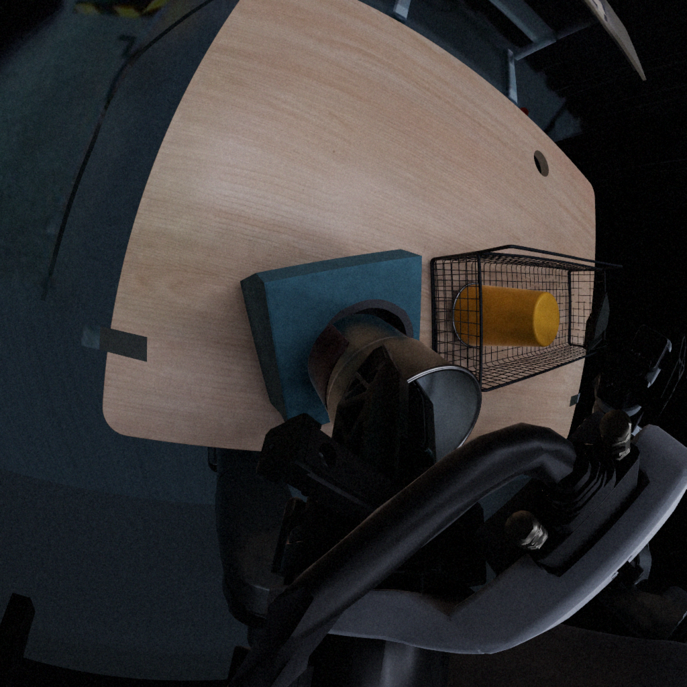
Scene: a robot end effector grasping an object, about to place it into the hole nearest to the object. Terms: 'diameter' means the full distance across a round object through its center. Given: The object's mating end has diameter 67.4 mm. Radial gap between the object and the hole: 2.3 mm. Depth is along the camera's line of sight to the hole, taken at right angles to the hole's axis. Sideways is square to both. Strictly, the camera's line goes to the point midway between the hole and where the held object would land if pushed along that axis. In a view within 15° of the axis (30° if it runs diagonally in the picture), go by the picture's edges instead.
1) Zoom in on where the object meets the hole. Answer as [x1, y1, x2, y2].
[240, 200, 520, 480]
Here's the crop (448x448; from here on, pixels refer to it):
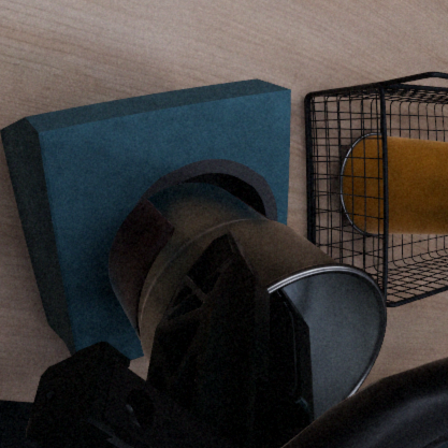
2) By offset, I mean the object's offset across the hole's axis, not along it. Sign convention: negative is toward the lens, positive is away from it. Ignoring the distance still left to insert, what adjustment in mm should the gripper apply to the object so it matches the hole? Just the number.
21.1
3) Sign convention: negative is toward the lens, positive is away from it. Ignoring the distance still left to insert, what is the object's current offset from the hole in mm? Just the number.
-21.1
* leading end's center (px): (181, 251)
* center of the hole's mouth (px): (203, 243)
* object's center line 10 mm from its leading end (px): (191, 263)
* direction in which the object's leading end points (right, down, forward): [-0.39, -0.43, 0.82]
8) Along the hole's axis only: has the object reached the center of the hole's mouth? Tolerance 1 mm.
no
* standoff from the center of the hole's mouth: 18.9 mm
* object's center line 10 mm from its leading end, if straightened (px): (191, 262)
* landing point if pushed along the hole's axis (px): (162, 233)
